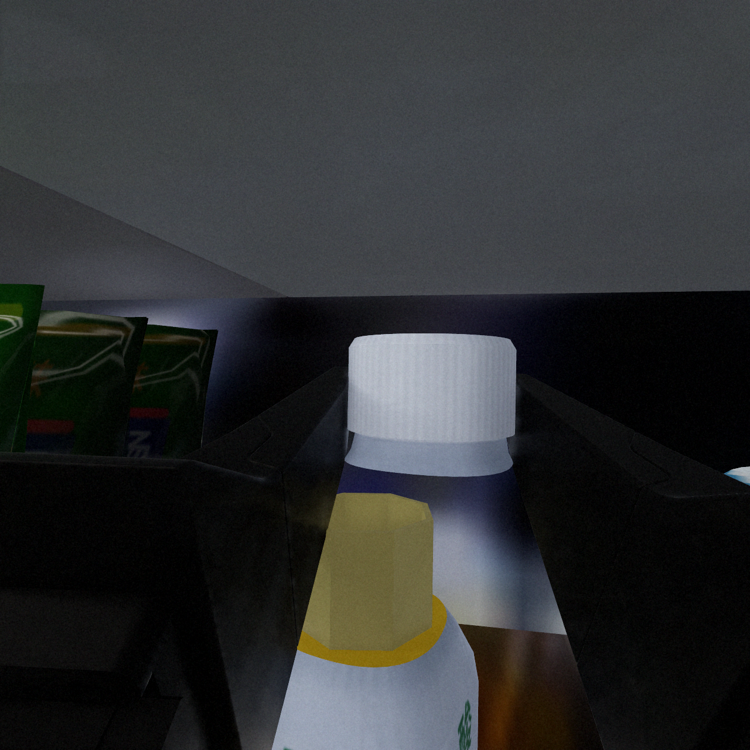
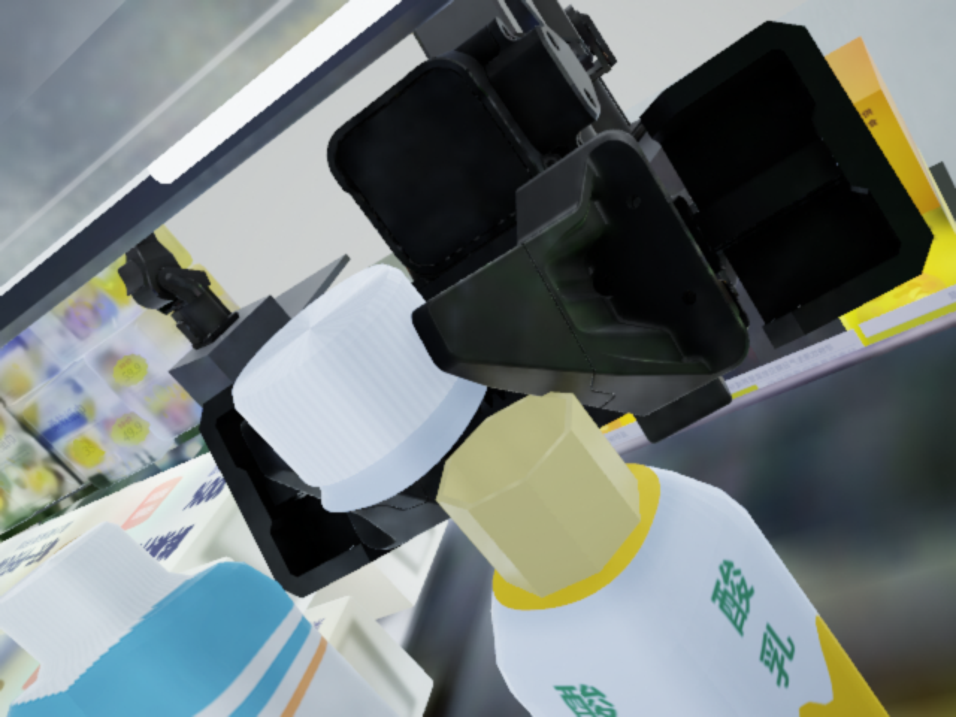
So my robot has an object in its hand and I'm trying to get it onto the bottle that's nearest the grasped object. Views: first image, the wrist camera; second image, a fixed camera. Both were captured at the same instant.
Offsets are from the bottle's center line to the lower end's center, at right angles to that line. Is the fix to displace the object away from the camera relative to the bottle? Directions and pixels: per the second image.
No
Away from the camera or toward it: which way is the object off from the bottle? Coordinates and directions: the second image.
away
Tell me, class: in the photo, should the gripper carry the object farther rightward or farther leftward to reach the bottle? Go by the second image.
It should carry it farther rightward.
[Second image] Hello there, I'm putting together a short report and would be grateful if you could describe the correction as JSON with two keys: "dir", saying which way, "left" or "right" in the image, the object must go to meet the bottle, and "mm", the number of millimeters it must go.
{"dir": "right", "mm": 13}
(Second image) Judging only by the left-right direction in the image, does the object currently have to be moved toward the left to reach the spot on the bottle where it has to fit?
No
